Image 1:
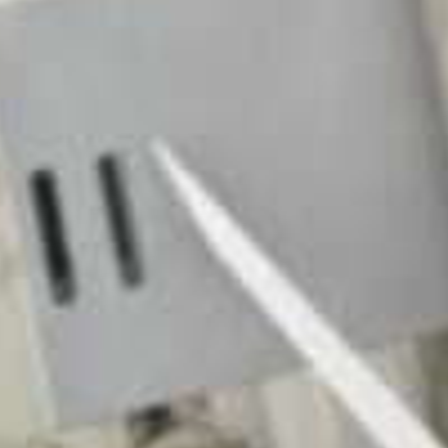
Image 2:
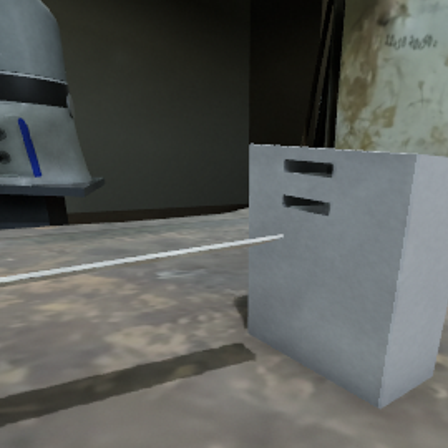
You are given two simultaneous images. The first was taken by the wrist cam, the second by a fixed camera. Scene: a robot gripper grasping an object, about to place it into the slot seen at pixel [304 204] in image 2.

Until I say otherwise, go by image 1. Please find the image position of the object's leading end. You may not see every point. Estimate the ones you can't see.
(184, 192)
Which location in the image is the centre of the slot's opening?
(121, 220)
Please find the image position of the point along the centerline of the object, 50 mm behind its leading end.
(281, 301)
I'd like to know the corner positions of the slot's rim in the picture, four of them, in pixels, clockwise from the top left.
(96, 157), (120, 151), (146, 284), (122, 289)
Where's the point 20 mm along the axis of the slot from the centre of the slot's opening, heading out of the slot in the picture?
(134, 240)
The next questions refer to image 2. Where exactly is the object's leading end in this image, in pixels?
(268, 240)
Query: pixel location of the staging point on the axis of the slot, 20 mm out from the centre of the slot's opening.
(259, 206)
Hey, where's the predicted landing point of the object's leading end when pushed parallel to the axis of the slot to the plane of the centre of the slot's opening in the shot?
(314, 235)
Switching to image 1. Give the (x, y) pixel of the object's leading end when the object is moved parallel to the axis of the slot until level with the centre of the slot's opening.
(167, 175)
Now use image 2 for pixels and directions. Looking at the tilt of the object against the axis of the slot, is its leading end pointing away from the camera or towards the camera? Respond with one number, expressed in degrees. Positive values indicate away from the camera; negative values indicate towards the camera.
-10.9
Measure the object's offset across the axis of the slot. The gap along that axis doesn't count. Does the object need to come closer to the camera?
No.
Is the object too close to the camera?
Yes.
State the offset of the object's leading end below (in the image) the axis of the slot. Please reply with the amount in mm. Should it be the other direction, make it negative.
10.8
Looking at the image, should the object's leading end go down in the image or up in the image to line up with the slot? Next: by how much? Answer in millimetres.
Up, 10.8 mm
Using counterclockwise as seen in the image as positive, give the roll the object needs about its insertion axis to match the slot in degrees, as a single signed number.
-19.4
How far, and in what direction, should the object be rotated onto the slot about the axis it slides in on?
19.4 degrees clockwise
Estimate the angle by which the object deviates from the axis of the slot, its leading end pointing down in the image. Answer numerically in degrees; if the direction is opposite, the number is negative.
-2.8
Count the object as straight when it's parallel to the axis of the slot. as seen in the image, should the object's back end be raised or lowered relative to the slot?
it should be raised.
